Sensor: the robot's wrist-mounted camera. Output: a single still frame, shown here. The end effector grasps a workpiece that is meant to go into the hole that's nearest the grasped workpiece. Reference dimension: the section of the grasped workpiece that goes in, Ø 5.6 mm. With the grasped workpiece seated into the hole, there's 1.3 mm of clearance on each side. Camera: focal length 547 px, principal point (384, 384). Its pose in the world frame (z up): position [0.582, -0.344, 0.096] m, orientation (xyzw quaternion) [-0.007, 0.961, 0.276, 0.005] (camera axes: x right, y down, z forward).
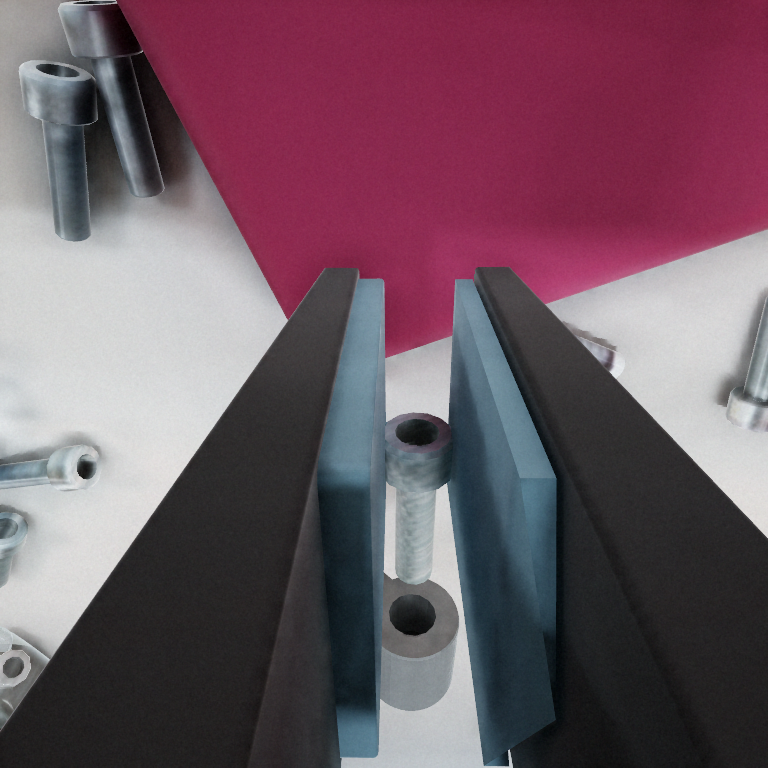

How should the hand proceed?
Move the workpiece 4.9 mm away from the viewer. Then guide it straight in.
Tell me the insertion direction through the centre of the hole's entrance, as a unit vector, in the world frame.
[0.00, 1.00, 0.00]
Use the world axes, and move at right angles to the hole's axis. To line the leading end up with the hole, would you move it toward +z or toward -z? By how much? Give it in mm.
-z, 4.9 mm
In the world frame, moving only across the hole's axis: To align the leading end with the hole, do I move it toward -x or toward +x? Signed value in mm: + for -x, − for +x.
0.6
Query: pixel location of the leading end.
(413, 571)
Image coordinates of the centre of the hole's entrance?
(412, 614)
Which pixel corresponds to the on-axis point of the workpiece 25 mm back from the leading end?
(417, 438)
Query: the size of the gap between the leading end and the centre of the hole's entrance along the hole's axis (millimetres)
17.2 mm
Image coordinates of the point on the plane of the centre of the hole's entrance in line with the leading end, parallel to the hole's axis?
(409, 640)
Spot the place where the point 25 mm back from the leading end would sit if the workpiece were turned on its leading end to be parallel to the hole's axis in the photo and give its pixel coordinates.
(421, 438)
